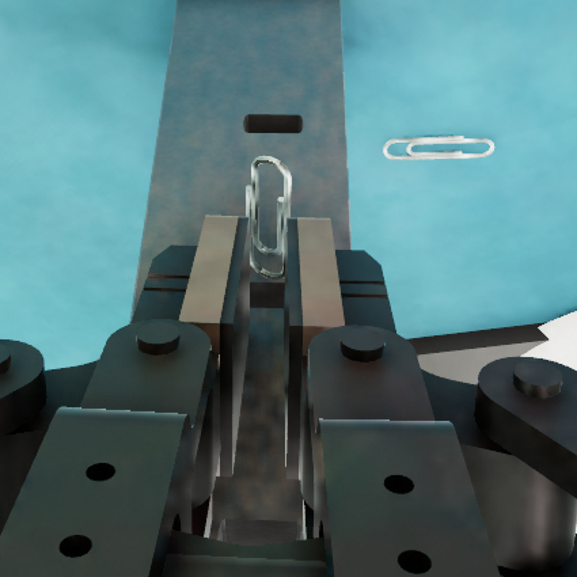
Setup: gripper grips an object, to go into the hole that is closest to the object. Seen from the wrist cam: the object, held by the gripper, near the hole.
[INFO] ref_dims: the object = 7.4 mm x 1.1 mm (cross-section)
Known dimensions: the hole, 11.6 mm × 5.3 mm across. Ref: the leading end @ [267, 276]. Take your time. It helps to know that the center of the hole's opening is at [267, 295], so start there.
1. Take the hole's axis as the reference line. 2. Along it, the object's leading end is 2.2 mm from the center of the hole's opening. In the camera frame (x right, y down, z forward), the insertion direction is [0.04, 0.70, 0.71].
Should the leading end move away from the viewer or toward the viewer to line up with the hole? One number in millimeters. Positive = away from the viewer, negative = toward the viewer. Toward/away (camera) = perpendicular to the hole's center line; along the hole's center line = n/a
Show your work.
Leading end at [267, 276], hole at [267, 295]
Gap along the axis ≈ 2.2 mm
Pushed straight in, it lands at [268, 284]
Its miss has a component of 10.4 px away from the viewer
Scale that way ≈ 4.8 px/mm
Offset = 10.4 / 4.8 = 2.2 mm
So: -2.2
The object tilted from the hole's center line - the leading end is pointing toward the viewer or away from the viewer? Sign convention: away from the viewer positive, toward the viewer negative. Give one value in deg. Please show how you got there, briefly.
If it were straight, the object would be seen about 38° from end-on
It's seen about 38° from end-on
Its tail end leans 38 - 38 = 0°
So: 0
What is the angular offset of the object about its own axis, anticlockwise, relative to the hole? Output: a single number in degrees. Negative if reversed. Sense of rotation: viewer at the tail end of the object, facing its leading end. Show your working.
Across its leading end, its midline runs from [251, 270] to [284, 282]
Matched to the hole, that would run from [250, 276] to [285, 277]
So it's rolled about 24° clockwise
So: -24
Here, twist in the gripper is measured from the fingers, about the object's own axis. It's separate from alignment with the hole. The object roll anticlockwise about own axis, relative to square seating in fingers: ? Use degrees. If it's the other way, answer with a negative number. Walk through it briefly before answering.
Across its leading end, its midline runs from [251, 270] to [284, 282]
Square in the fingers, that would run from [250, 276] to [285, 277]
So it's rolled about 24° clockwise
So: -24
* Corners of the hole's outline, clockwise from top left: [233, 281], [303, 283], [303, 308], [232, 307]
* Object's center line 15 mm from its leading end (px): [268, 216]
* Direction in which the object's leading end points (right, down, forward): [0.03, 0.70, 0.72]
